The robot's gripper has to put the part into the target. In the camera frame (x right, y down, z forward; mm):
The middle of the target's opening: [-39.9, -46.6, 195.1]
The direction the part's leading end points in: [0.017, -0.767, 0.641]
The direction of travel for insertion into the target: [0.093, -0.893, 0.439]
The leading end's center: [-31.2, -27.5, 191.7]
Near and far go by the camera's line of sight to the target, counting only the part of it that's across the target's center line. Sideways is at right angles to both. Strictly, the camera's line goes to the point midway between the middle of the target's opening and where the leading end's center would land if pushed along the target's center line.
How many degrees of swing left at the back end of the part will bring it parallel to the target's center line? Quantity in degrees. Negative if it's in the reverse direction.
0
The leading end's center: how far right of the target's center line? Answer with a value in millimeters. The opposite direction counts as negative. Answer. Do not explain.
11.5
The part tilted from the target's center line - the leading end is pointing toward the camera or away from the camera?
away
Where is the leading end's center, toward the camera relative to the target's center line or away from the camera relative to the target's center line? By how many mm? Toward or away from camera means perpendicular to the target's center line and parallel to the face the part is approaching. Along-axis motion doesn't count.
away, 2.2 mm
